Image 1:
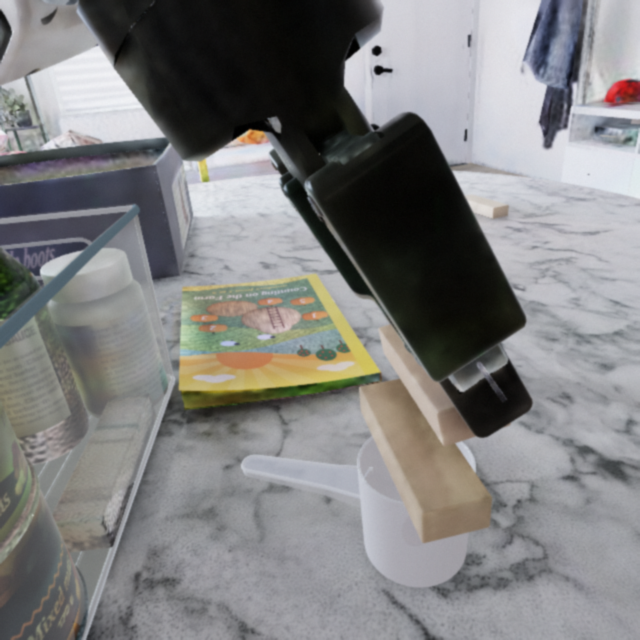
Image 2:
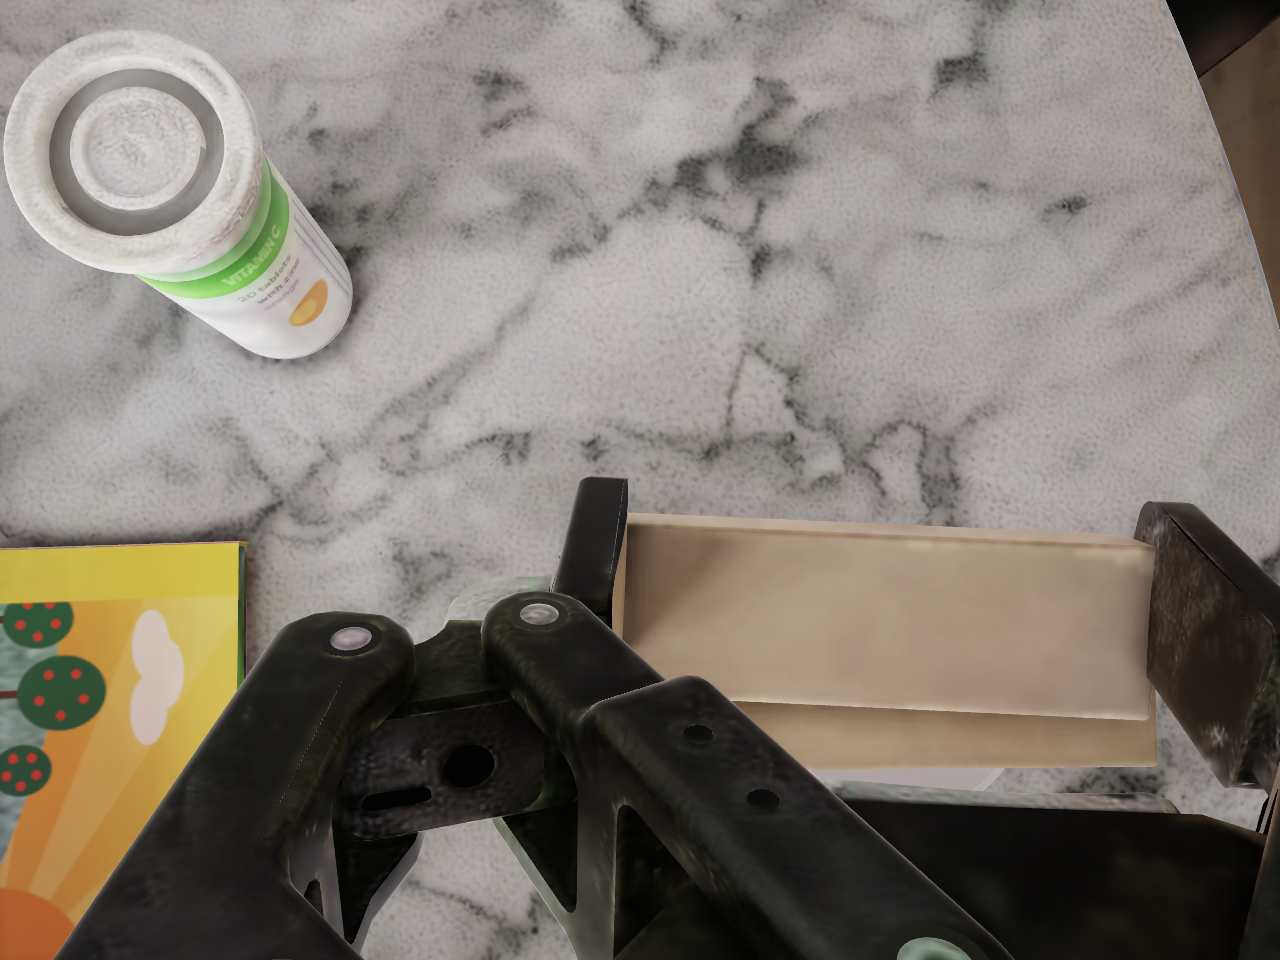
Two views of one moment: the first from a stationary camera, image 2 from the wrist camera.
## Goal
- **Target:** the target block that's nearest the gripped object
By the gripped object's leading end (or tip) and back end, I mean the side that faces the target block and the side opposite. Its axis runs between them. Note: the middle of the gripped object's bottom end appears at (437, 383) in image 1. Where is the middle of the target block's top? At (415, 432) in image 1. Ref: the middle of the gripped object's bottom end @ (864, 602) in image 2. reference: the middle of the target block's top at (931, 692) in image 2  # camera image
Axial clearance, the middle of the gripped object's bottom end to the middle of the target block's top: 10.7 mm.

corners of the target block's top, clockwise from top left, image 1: (358, 385), (410, 375), (493, 498), (421, 514)
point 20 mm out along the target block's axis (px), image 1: (415, 389)
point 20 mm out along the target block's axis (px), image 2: (977, 708)
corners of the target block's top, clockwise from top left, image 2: (695, 613), (1157, 616), (1162, 770), (695, 772)
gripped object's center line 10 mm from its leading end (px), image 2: (877, 616)
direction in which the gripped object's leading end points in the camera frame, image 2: [0.03, -0.08, 1.00]
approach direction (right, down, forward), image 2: [-0.07, 0.08, 0.99]
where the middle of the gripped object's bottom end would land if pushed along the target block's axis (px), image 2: (846, 600)
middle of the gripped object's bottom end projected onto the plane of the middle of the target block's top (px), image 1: (436, 405)

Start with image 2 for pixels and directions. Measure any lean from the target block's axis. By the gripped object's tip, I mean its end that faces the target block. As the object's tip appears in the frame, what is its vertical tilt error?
Tip tilted up

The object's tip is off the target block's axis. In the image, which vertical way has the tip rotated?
Up

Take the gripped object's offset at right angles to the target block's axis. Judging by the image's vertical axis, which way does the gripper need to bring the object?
Down

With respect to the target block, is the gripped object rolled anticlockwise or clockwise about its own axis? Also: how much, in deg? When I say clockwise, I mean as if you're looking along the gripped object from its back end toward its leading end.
clockwise, 2 deg

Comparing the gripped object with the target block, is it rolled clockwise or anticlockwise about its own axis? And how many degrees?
clockwise, 2 deg

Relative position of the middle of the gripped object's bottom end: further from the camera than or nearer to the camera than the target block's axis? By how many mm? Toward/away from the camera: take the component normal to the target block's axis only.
nearer, 16.5 mm

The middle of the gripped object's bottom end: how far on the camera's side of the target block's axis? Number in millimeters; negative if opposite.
+16.5

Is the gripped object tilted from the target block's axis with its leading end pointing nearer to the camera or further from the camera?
further

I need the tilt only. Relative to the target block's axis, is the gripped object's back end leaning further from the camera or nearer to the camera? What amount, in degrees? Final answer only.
nearer, 3 deg
